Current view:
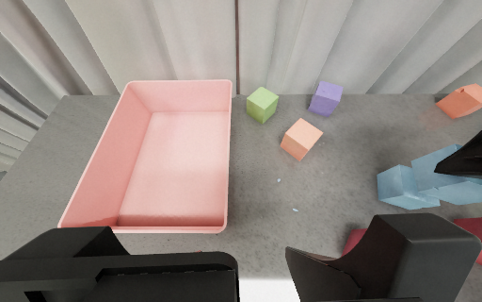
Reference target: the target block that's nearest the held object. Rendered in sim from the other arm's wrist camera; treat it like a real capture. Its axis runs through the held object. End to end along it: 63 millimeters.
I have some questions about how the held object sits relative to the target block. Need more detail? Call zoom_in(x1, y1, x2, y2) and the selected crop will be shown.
zoom_in(350, 110, 470, 230)
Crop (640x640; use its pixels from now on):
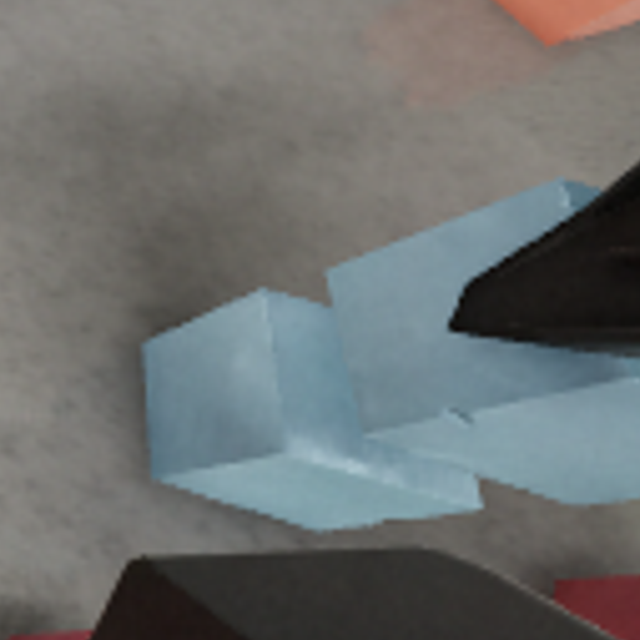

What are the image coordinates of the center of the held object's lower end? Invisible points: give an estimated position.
(440, 381)

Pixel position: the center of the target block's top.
(367, 392)

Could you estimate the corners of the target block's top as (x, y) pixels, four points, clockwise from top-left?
(261, 287), (443, 333), (486, 511), (285, 454)

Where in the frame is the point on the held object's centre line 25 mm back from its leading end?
(539, 356)

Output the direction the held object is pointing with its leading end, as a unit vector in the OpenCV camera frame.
[-0.07, 0.46, 0.88]

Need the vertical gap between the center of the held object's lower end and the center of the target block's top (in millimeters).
32.2 mm

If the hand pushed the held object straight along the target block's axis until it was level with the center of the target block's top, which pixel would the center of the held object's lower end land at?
(343, 408)

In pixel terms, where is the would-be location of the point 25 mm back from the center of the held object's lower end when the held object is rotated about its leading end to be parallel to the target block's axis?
(532, 355)

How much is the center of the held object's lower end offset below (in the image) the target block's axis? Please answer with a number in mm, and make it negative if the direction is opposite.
+2.9

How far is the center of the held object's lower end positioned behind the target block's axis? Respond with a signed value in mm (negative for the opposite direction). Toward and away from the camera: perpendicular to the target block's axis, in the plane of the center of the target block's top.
-12.2

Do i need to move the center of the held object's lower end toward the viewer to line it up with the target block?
no

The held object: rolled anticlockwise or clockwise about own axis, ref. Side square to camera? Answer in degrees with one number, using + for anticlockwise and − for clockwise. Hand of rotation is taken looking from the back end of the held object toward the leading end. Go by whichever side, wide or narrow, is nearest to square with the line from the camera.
-31.5

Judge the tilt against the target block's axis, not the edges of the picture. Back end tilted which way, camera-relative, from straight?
Away from the camera.

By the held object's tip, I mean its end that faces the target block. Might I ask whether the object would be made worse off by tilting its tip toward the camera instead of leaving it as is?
Yes
